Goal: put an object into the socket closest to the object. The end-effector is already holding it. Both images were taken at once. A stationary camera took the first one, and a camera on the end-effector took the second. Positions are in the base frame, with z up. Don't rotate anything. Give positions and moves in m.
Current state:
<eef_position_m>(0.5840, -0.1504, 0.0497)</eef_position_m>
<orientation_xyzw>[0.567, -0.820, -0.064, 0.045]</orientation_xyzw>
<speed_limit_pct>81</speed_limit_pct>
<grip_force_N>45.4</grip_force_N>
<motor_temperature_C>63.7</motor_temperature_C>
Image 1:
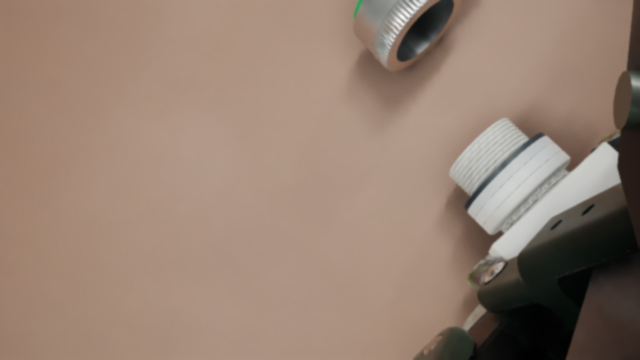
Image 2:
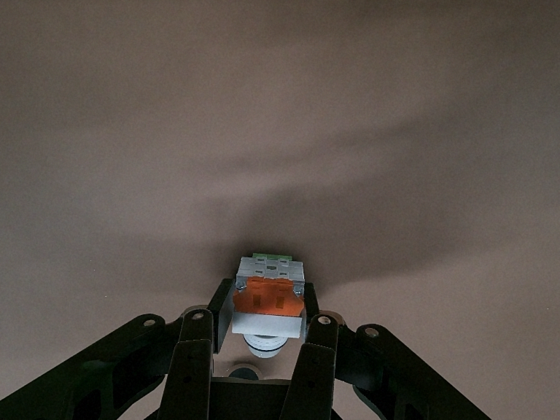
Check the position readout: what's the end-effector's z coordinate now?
0.0497 m
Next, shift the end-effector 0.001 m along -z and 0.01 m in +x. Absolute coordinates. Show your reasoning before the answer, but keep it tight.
Now at (0.5840, -0.1504, 0.0497)
Move by (0.0100, 0.0000, -0.0010)
x: 0.5840 + 0.0100 = 0.5940
y: -0.1504 + 0.0000 = -0.1504
z: 0.0497 - 0.0010 = 0.0487
=> (0.5940, -0.1504, 0.0487)
